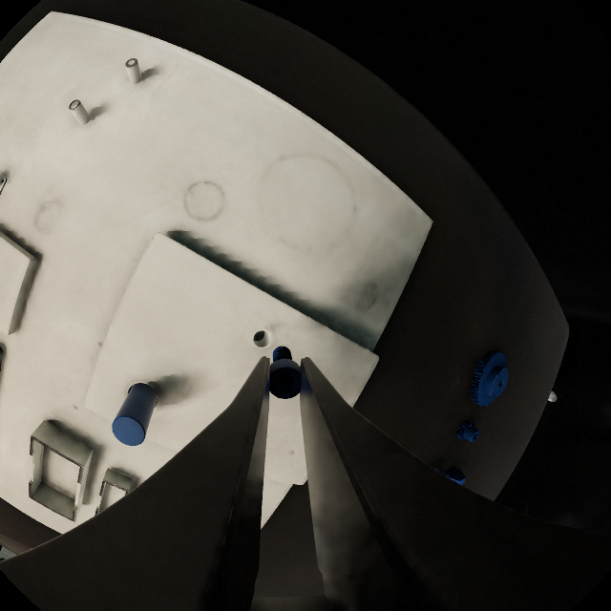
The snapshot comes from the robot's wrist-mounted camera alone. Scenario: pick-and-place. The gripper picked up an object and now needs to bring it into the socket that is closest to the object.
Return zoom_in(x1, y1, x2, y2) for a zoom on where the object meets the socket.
zoom_in(230, 290, 330, 390)
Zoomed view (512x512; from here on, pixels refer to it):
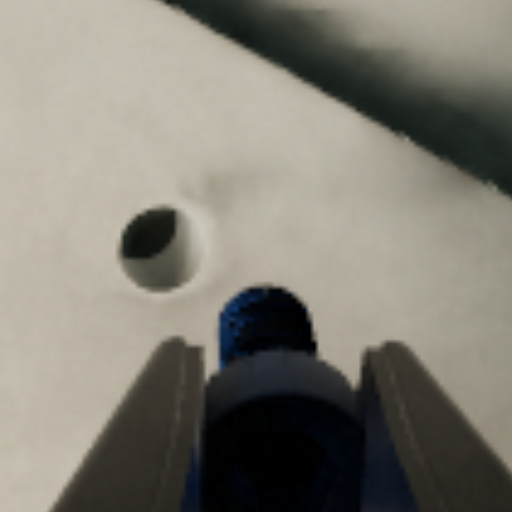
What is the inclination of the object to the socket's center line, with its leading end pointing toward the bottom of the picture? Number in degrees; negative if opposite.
-4
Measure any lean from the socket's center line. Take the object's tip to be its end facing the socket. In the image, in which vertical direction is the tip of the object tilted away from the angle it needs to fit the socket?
Up
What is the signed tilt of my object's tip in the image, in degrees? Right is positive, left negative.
13°
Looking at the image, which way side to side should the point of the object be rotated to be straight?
Left
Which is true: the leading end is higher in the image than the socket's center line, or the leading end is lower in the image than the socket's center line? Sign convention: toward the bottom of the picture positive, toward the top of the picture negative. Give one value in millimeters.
0
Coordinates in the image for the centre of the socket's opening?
[162, 249]
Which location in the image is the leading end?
[264, 326]
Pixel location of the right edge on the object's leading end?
[312, 325]
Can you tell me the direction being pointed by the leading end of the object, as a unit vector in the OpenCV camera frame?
[-0.13, -0.19, 0.97]
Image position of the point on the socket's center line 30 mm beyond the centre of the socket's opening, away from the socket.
[233, 332]
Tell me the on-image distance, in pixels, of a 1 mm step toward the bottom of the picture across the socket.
9.4
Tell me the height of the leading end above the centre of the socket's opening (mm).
30
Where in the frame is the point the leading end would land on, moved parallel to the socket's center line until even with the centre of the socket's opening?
[187, 244]
